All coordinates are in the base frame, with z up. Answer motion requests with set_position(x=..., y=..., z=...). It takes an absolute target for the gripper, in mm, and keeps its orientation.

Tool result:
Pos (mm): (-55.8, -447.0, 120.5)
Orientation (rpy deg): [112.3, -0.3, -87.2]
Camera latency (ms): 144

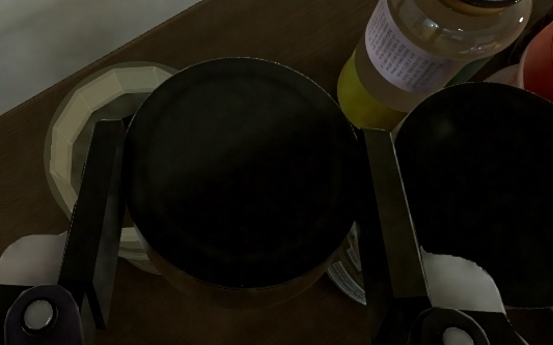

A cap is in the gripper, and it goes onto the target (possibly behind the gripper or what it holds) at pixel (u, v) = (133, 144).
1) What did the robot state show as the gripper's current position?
(-55.8, -447.0, 120.5)
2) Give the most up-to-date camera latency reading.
144 ms
